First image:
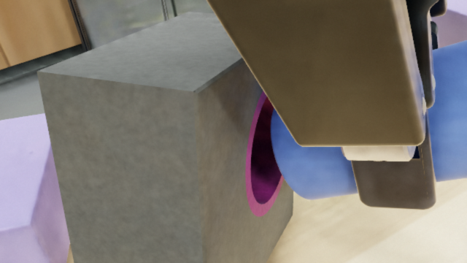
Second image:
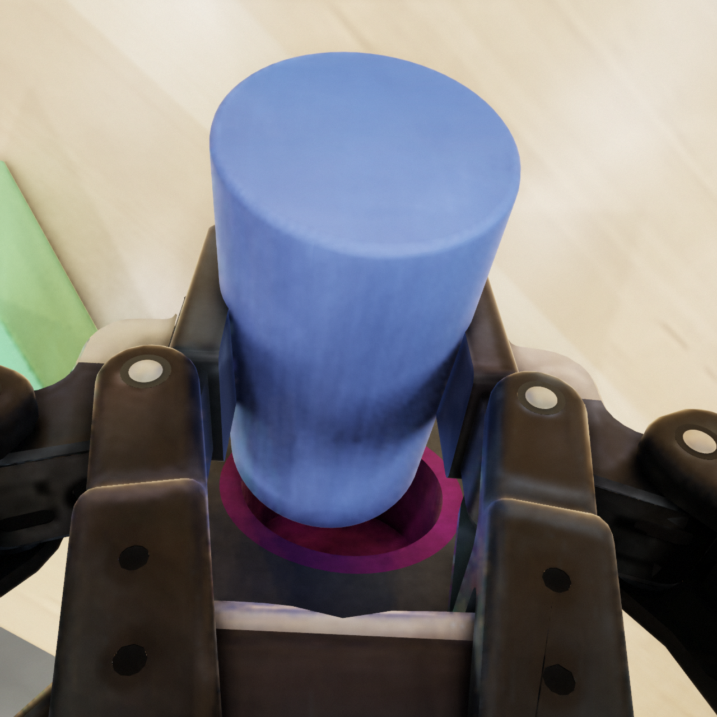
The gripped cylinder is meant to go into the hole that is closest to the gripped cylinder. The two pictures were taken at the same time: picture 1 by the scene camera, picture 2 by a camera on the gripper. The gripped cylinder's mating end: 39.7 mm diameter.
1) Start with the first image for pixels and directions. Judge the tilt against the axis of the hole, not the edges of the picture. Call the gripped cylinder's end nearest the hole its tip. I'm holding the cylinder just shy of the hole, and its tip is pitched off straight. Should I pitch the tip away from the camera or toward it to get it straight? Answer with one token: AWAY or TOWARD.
TOWARD
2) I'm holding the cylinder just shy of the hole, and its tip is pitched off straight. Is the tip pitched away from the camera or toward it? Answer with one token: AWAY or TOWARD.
AWAY
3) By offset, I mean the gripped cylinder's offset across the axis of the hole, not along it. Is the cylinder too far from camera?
Yes
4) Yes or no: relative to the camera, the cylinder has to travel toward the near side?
Yes
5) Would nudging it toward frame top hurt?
Yes
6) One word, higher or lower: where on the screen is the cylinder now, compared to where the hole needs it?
higher
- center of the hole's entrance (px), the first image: (272,145)
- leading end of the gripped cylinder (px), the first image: (301,146)
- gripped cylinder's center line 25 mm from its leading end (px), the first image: (365,130)
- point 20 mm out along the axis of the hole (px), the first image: (327,154)
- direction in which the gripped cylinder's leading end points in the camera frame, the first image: [-0.77, 0.22, 0.60]
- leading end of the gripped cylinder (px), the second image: (326,439)
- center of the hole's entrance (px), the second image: (342,483)
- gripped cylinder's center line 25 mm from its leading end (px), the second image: (335,371)
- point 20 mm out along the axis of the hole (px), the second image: (352,402)
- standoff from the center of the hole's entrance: 9.3 mm
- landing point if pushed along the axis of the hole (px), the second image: (322,475)
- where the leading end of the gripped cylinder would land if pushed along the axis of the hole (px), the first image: (276,142)
